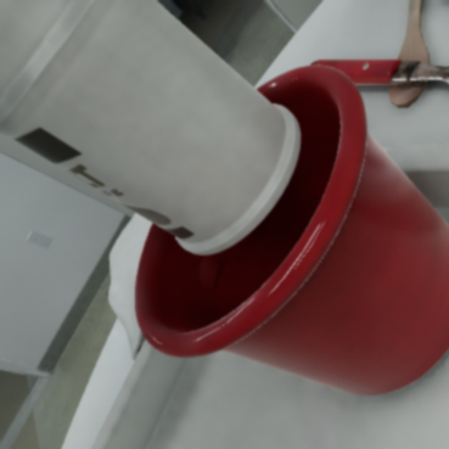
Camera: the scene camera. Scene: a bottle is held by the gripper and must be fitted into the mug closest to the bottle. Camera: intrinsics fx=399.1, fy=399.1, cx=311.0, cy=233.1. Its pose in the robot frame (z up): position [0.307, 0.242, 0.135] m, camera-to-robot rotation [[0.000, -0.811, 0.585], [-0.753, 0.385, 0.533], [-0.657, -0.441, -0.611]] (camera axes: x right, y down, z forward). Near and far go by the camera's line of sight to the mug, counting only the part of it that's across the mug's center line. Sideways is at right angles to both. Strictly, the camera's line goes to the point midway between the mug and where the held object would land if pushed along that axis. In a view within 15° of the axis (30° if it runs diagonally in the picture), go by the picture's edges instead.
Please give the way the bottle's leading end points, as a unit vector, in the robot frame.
[0.02, 0.06, -1.00]
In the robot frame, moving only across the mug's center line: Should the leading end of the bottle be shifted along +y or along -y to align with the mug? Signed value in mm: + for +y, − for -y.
7
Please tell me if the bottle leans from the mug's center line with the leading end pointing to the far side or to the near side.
far side
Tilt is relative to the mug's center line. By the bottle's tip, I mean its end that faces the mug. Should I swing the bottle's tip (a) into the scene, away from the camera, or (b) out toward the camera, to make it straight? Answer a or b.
b
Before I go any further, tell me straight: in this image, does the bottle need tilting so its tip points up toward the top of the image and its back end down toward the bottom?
Yes
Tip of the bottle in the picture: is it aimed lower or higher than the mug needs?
lower
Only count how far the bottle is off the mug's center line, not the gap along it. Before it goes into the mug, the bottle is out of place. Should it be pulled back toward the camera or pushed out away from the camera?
Pushed out
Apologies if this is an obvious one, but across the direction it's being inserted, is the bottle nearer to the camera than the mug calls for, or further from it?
nearer
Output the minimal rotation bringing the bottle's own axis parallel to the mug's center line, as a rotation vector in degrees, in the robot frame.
[-4, 1, 0]
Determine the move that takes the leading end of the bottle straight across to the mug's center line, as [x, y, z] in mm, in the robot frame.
[1.5, 7.2, 0.0]
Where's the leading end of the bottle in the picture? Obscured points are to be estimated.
[235, 178]
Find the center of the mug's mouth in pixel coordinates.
[227, 191]
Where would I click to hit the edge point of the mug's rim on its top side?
[306, 73]
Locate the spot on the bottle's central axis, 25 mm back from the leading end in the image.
[155, 120]
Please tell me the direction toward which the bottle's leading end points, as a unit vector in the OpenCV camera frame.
[0.61, 0.45, 0.66]
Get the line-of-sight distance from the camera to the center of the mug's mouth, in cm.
11.7 cm
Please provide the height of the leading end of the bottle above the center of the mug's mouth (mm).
3
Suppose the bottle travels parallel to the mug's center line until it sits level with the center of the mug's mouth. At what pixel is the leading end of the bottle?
[244, 184]
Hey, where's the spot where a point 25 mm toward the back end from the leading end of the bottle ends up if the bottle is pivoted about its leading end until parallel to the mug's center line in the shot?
[152, 122]
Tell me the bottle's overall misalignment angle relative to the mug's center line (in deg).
4
